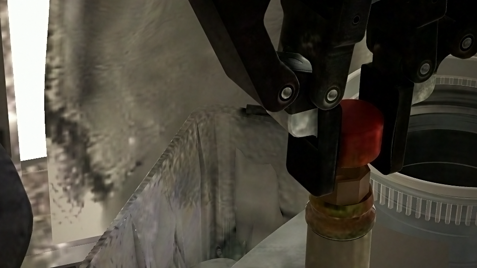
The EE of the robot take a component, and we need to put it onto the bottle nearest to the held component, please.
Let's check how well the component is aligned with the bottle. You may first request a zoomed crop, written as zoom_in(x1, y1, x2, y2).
zoom_in(290, 100, 410, 220)
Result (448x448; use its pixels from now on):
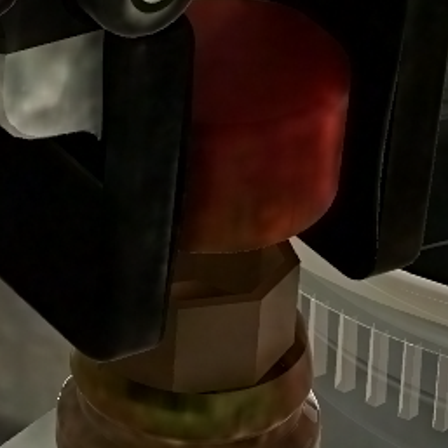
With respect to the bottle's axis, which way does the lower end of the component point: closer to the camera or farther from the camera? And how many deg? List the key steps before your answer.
Lower end at (212, 180)
10 mm back along its center line: (217, 91)
If it were straight, that would be at (218, 91)
The difference has a component of 0.4 px closer to the camera
At about 5.47 px/mm, that's 0.4 / 5.47 = 0.1 mm
Its back end leans asin(0.1 / 10) = 1° that way, so its lower end points farther from the camera
Answer: 1° farther
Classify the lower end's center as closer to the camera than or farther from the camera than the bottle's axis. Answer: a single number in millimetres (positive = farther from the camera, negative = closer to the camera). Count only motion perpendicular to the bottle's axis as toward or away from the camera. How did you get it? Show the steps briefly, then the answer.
Lower end at (212, 180), bottle at (190, 249)
Gap along the axis ≈ 9.4 mm
Pushed straight on, it lands at (206, 263)
Its miss has a component of 12.1 px closer to the camera
Scale that way ≈ 5.63 px/mm
Offset = 12.1 / 5.63 = 2.1 mm
Answer: -2.1
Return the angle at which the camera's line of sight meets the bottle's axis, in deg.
57
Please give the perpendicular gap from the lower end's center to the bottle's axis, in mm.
2.7
